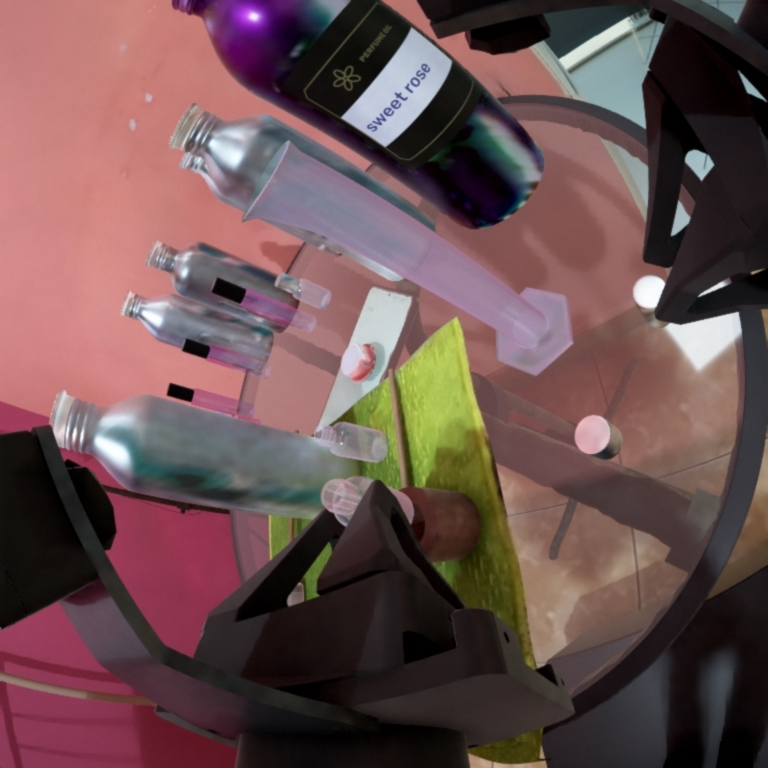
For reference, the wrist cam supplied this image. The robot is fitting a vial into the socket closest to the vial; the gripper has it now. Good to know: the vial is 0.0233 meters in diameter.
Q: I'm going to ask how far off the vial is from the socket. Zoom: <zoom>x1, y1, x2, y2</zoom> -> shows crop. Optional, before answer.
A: <zoom>250, 410, 450, 610</zoom>
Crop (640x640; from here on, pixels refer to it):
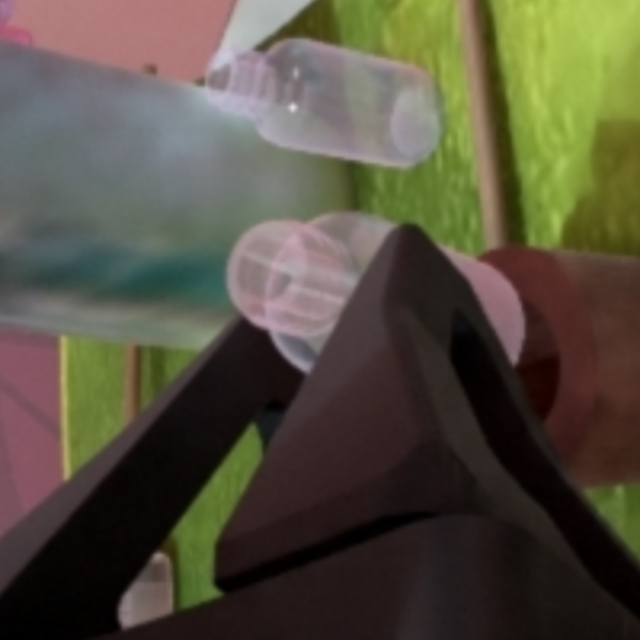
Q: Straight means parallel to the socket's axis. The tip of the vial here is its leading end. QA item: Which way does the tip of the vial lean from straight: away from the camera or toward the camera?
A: The tip leans 20° away from the camera.
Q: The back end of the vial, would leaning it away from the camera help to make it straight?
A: Yes
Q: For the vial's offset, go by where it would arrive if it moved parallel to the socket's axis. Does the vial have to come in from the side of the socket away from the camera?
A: Yes
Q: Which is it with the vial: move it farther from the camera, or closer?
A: Move it closer to the camera, 2.7 mm.
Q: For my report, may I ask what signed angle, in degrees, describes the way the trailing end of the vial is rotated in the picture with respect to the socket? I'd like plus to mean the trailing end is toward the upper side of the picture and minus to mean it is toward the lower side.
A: +6°
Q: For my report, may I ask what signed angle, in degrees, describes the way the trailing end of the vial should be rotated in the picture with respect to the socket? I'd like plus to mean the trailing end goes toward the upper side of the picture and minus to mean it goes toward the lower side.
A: -6°
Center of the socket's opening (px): (502, 370)
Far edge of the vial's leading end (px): (399, 329)
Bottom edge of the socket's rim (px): (499, 446)
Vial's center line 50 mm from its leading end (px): (275, 272)
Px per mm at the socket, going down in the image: 6.2
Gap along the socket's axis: 6.7 mm
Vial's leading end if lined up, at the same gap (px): (471, 369)
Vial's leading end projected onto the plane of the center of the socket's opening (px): (492, 335)
